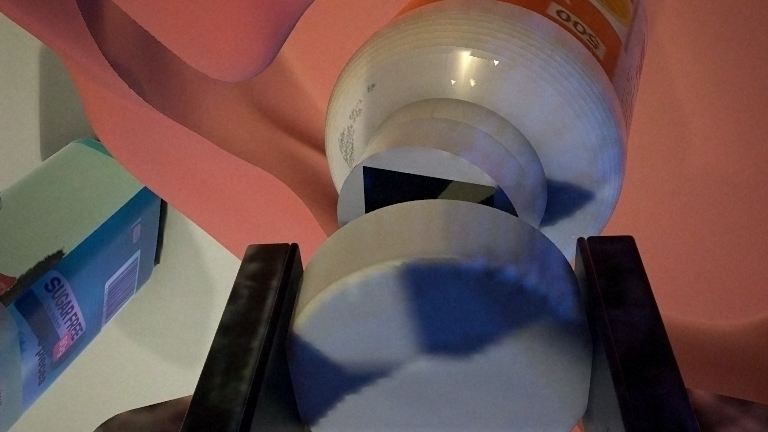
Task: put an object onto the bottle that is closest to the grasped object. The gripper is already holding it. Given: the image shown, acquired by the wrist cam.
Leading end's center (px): (437, 318)
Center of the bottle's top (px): (426, 232)
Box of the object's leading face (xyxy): [296, 199, 581, 415]
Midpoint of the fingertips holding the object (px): (437, 290)
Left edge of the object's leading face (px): (300, 278)
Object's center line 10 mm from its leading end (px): (437, 371)
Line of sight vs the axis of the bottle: 38.6 deg
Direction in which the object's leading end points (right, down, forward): [0.06, -0.56, 0.82]
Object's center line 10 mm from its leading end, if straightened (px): (415, 368)
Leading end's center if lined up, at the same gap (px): (388, 304)
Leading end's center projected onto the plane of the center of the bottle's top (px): (470, 243)
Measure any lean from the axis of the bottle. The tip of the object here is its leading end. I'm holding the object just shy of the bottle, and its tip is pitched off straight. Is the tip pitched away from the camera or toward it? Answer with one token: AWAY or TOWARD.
AWAY
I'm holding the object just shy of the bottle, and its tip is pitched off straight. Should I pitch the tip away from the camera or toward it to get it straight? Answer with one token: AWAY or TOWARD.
TOWARD
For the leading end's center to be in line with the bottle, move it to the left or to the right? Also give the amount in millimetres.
6.9 mm left
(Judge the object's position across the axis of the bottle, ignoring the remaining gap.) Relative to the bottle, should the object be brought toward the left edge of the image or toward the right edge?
It should be brought toward the left edge.
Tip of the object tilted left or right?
Left
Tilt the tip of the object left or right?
Right
